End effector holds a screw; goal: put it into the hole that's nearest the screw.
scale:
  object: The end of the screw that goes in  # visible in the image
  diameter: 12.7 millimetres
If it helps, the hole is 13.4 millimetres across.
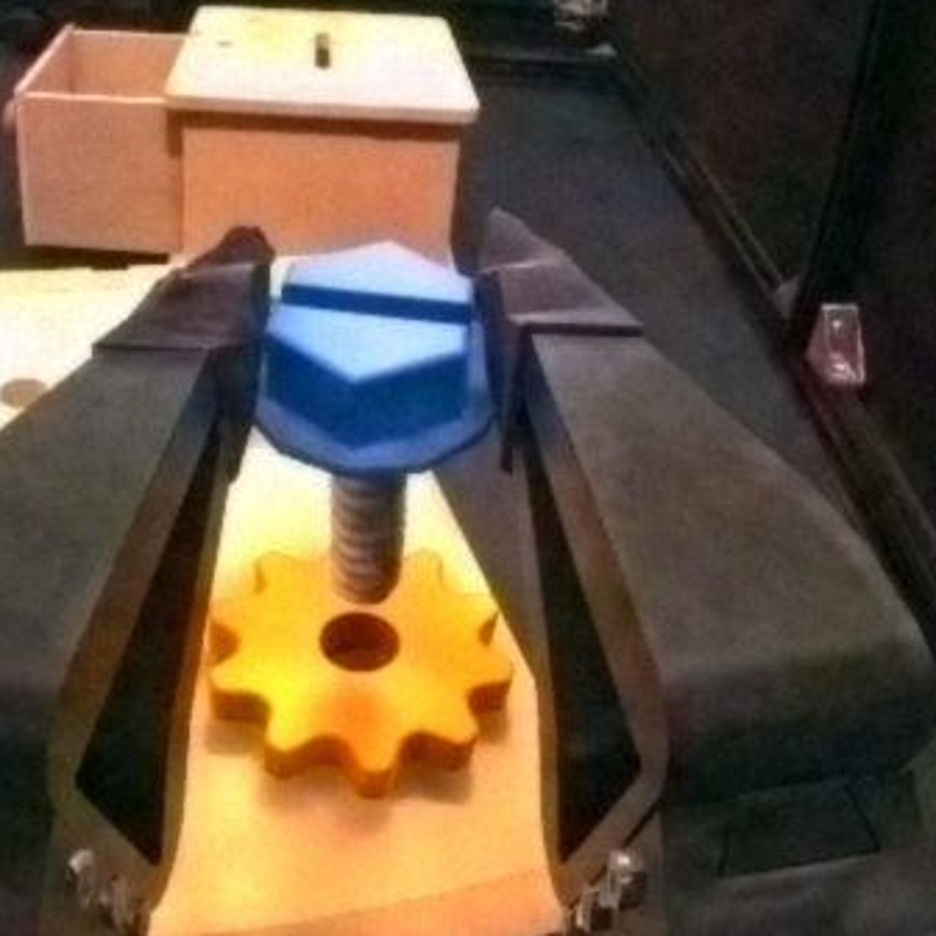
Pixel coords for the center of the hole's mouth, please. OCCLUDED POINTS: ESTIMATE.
(359, 641)
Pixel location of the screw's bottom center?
(365, 578)
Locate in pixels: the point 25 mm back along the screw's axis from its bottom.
(368, 481)
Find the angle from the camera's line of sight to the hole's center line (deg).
39
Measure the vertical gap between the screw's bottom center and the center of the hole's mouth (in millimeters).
16.7
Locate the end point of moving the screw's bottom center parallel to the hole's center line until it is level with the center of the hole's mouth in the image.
(357, 641)
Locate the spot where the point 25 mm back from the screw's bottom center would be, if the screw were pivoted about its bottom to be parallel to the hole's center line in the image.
(379, 465)
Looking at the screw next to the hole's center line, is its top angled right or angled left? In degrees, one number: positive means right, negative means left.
-3
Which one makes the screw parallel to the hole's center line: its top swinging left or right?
right
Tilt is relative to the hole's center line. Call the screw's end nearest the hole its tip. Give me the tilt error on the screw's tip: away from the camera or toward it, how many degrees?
Away from the camera, 8°
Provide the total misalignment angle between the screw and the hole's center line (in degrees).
8
